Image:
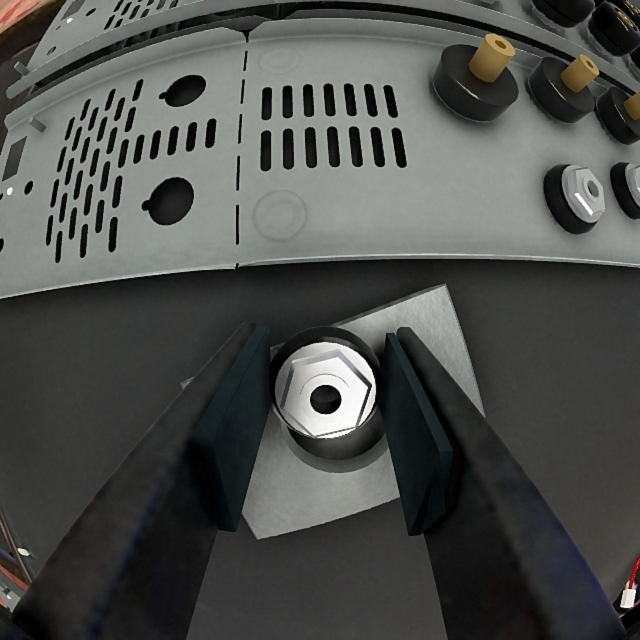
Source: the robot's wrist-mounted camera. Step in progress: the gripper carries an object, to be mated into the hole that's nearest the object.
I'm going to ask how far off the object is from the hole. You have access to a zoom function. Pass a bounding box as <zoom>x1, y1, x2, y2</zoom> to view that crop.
<zoom>160, 220, 490, 550</zoom>
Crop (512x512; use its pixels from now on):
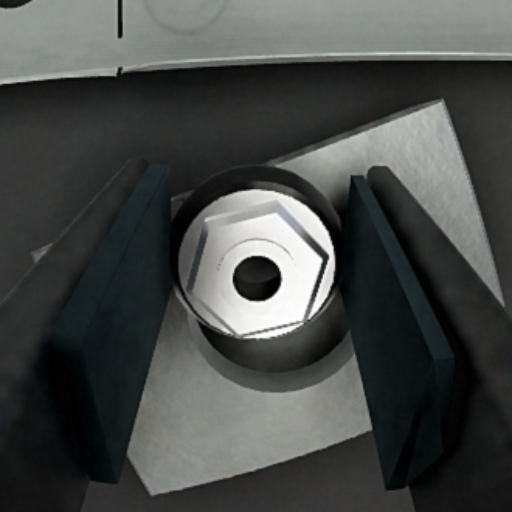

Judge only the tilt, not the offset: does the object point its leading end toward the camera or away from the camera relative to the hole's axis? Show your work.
If it were straight, the object would be seen about 12° from end-on
It's seen about 15° from end-on
Its rear end leans 15 - 12 = 3° away from the camera, so its leading end points toward the camera
Final answer: toward

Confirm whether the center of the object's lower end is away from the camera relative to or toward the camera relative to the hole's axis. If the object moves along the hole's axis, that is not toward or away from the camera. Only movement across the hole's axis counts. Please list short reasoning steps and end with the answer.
Leading end at [256, 251], hole at [280, 311]
Gap along the axis ≈ 2.0 mm
Pushed straight in, it lands at [255, 248]
Its miss has a component of 66.3 px toward the camera
Scale that way ≈ 5.42 px/mm
Offset = 66.3 / 5.42 = 12.2 mm
Final answer: toward
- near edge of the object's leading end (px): [239, 165]
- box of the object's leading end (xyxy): [170, 164, 342, 329]
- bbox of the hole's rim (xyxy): [187, 220, 370, 392]
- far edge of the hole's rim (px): [295, 391]
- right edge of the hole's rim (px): [370, 291]
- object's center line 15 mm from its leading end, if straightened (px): [258, 272]
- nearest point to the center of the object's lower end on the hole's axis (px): [281, 315]
